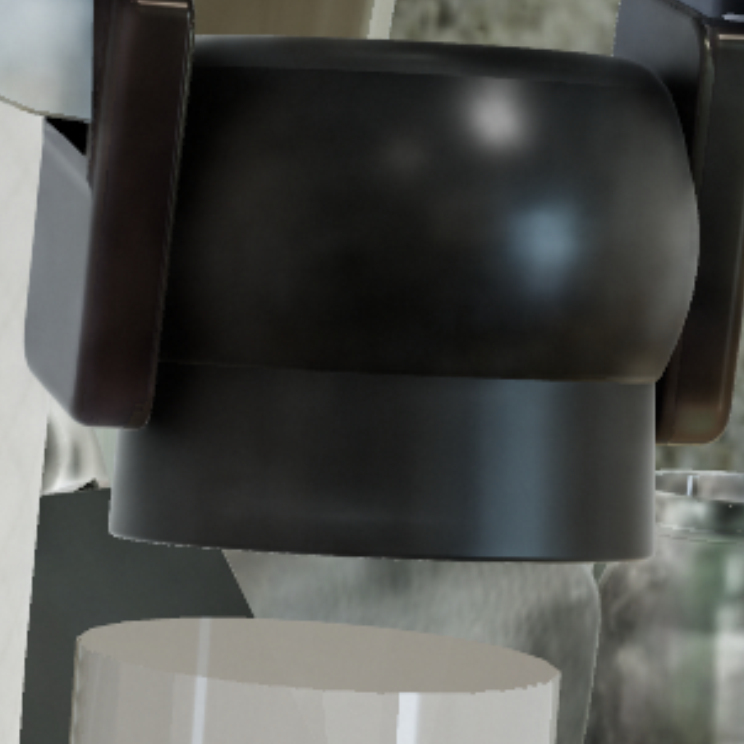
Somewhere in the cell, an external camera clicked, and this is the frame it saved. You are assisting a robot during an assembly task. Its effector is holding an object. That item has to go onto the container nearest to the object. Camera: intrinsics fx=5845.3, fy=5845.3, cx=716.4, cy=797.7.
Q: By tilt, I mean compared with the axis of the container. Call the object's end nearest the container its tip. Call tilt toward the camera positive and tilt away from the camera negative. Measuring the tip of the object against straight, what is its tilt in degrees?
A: +4°

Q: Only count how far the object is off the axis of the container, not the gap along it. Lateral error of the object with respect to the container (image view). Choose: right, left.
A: Right

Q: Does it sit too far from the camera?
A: Yes.

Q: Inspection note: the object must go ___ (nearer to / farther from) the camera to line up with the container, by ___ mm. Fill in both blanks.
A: Nearer to, 4.0 mm

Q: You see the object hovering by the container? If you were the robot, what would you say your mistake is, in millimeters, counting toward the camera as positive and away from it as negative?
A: -4.0 mm

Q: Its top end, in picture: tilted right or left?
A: left

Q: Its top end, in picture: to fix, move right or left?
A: right
